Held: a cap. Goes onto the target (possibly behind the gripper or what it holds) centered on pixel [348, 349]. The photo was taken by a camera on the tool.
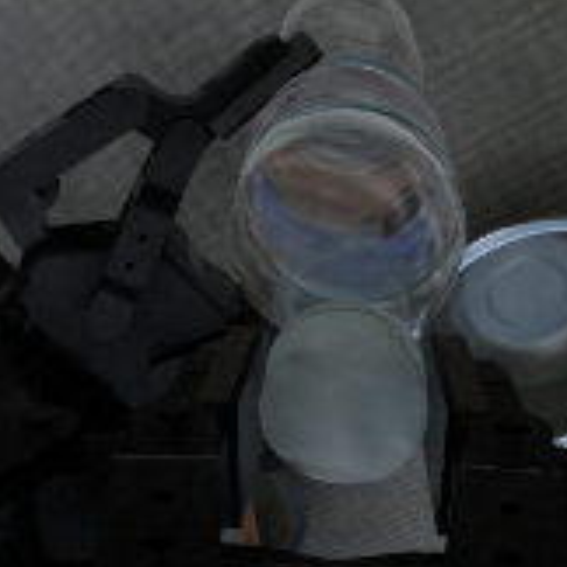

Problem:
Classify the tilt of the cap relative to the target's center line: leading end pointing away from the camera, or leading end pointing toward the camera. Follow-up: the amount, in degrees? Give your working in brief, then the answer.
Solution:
Leading end at (345, 373)
10 mm back along its center line: (343, 400)
If it were straight, that would be at (346, 408)
The difference has a component of 7.3 px toward the camera
At about 4.14 px/mm, that's 7.3 / 4.14 = 1.8 mm
Its back end leans asin(1.8 / 10) = 10° that way, so its leading end points away from the camera
Final answer: away, 10°
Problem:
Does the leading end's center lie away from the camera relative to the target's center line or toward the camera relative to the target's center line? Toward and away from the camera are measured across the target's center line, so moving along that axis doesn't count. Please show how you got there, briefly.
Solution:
Leading end at (345, 373), target at (348, 349)
Gap along the axis ≈ 5.2 mm
Pushed straight on, it lands at (345, 357)
Its miss has a component of 8.5 px away from the camera
Scale that way ≈ 4.05 px/mm
Offset = 8.5 / 4.05 = 2.1 mm
Final answer: away
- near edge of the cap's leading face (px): (345, 300)
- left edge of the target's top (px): (283, 349)
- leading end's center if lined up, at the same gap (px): (348, 365)
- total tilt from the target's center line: 10°
